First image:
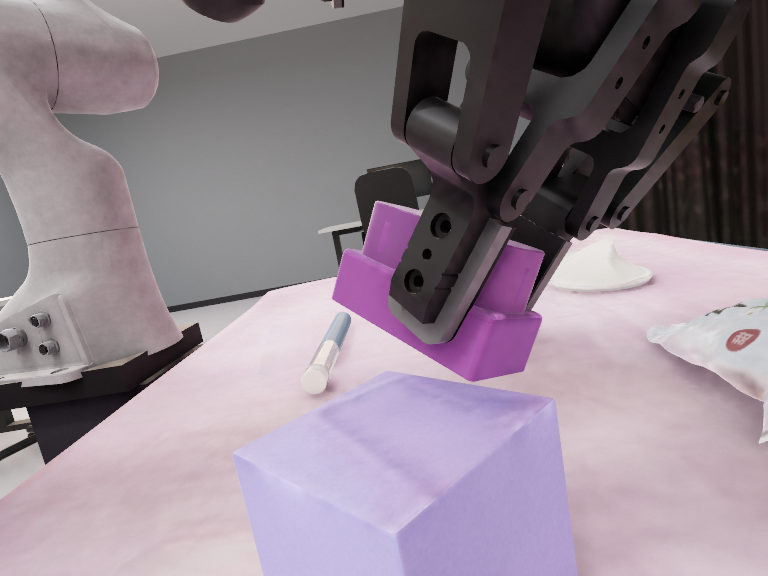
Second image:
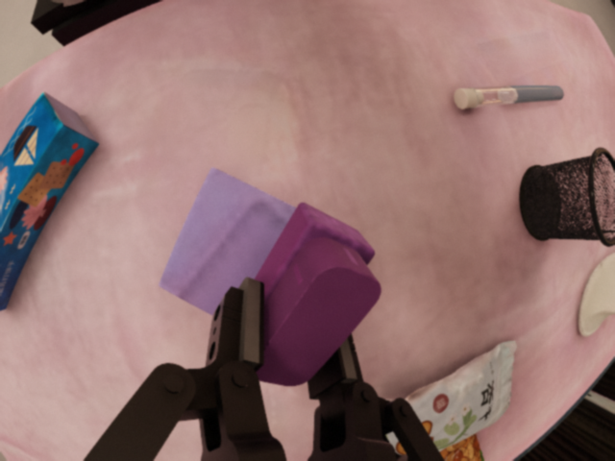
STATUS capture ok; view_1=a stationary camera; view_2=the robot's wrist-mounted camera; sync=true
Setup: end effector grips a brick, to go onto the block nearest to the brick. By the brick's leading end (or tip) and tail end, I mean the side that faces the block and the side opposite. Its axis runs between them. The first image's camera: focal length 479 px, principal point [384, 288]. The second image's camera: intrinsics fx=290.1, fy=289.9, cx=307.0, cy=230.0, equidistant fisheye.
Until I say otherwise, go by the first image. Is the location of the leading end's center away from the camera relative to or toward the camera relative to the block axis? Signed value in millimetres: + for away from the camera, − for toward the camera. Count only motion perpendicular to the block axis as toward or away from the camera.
20.8

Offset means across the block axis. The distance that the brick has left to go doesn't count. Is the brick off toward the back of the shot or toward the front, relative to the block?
Toward the back

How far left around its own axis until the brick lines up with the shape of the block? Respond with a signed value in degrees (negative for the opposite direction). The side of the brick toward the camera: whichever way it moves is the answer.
-1

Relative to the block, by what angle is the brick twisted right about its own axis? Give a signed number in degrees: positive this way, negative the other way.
-1

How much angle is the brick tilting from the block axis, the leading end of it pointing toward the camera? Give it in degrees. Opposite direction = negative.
-4

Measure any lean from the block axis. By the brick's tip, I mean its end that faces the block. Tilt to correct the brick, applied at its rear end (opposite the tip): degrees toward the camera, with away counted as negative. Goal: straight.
-4°

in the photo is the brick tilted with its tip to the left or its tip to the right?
left

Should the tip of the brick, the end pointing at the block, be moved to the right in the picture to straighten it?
Yes

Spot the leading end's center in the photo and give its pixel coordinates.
[421, 332]

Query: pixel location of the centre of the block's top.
[390, 424]

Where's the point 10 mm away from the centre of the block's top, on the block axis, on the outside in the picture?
[384, 392]

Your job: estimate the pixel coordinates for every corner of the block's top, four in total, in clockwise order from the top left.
[229, 451], [386, 368], [556, 396], [398, 538]

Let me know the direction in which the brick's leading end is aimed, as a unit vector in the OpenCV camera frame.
[-0.26, 0.94, 0.22]

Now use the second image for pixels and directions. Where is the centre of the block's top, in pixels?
[240, 257]

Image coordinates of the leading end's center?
[293, 276]

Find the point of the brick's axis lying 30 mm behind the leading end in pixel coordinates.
[307, 324]

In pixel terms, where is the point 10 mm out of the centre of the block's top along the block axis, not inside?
[238, 259]

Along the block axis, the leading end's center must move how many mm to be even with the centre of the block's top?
19.9 mm

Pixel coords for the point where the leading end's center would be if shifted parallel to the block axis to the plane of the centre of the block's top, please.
[289, 270]

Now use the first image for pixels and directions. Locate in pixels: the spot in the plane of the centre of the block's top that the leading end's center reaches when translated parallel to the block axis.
[431, 388]
